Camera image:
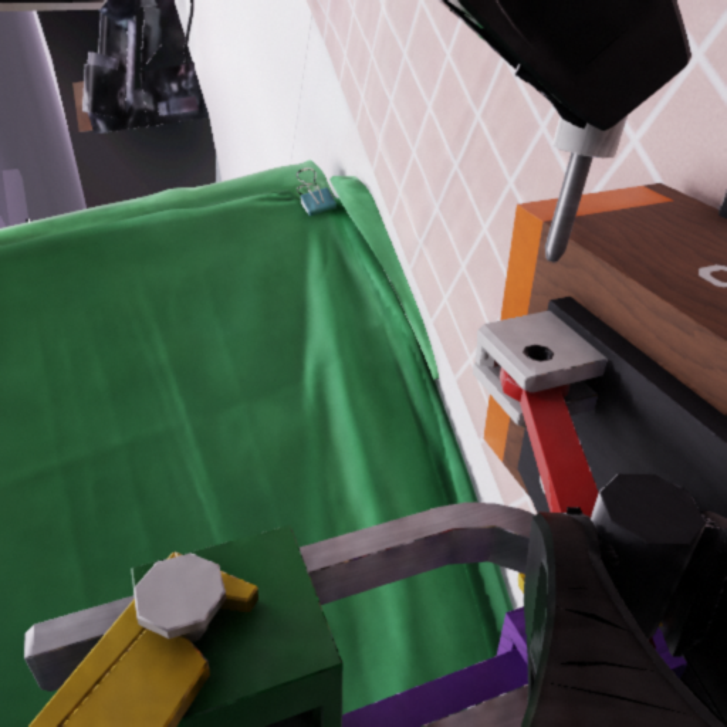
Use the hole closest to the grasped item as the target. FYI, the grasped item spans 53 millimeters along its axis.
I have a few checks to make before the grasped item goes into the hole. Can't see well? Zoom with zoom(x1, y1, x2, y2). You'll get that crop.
zoom(370, 110, 680, 420)
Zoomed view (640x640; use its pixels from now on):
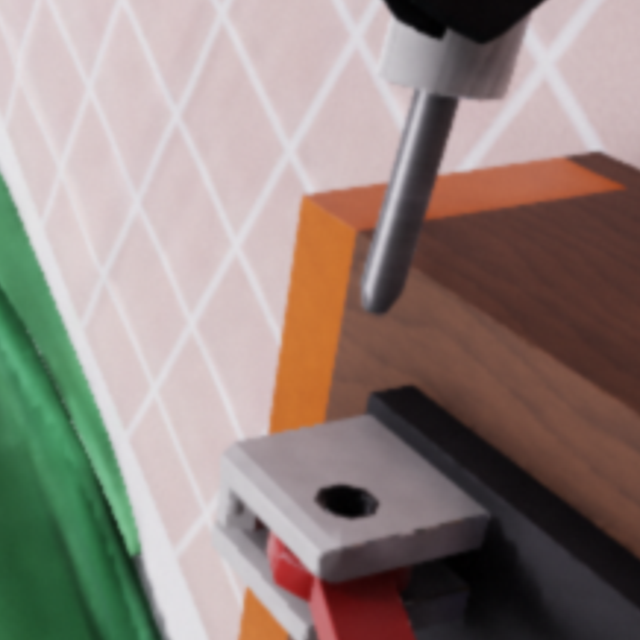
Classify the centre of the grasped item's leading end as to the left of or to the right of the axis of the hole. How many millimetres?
left, 1.0 mm
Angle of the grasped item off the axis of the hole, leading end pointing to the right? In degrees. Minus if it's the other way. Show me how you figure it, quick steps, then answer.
Leading end at [374, 311]
30 mm back along its center line: [449, 50]
If it were straight, that would be at [422, 55]
The difference has a component of 26.5 px to the right
At about 9.68 px/mm, that's 26.5 / 9.68 = 2.7 mm
Its back end leans asin(2.7 / 30) = 5° that way, so its leading end points to the left
Final answer: -5
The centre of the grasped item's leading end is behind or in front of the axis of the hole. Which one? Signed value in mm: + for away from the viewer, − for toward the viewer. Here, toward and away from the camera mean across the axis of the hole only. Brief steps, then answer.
Leading end at [374, 311], hole at [347, 501]
Gap along the axis ≈ 29.2 mm
Pushed straight in, it lands at [336, 513]
Its miss has a component of 13.1 px toward the viewer
Scale that way ≈ 4.11 px/mm
Offset = 13.1 / 4.11 = 3.2 mm
Final answer: -3.2
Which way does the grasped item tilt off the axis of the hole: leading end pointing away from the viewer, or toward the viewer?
toward
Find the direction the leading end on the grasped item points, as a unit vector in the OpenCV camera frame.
[-0.14, 0.88, 0.46]
